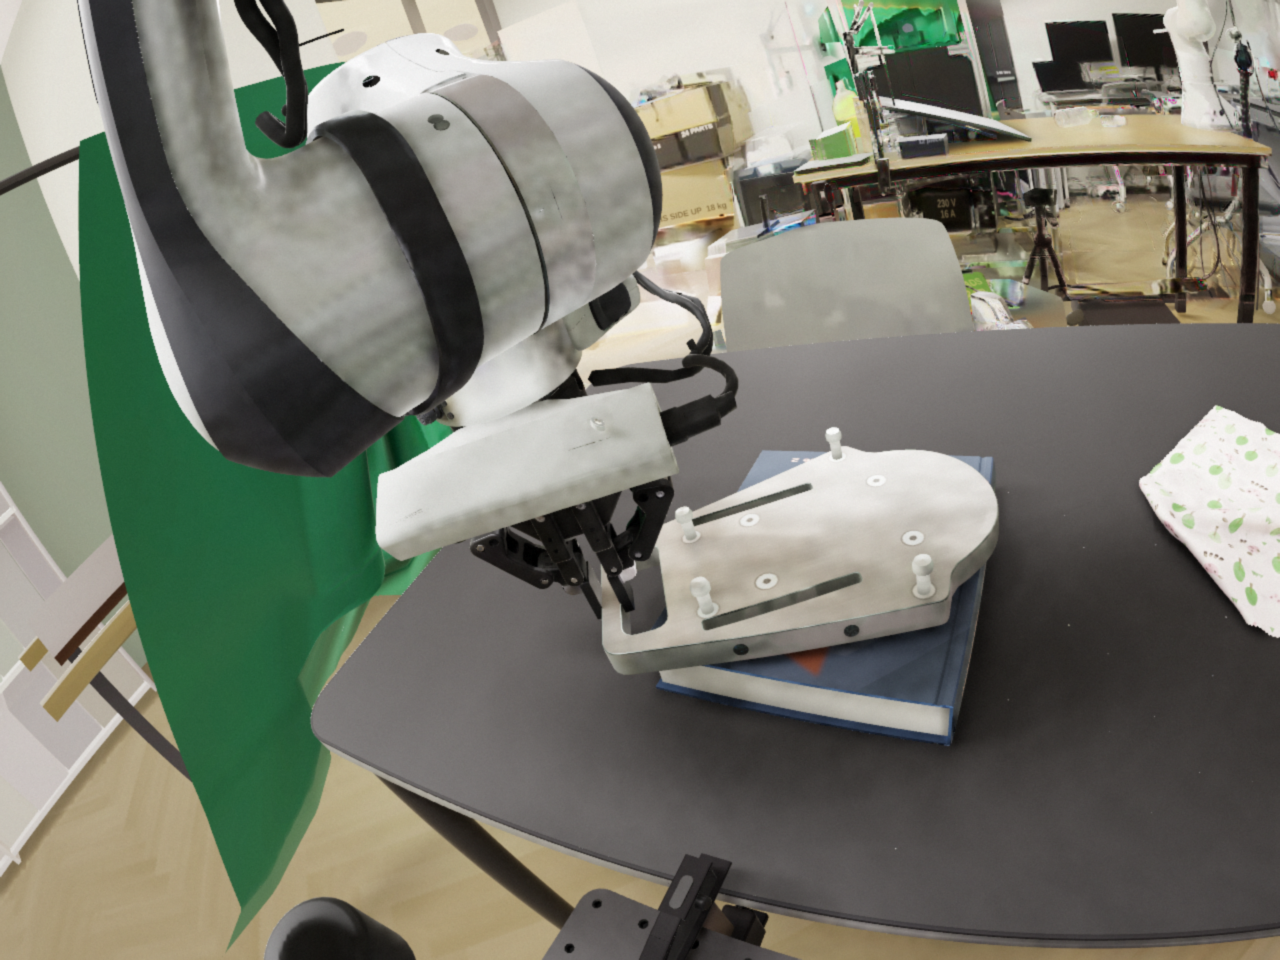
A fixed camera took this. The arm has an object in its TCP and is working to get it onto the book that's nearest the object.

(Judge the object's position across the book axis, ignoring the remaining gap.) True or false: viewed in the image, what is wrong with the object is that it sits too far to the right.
False

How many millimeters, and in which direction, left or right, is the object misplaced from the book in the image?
14.1 mm, left

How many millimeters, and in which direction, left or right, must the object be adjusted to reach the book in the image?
14.1 mm, right

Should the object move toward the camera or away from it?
away

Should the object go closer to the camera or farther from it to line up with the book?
Farther
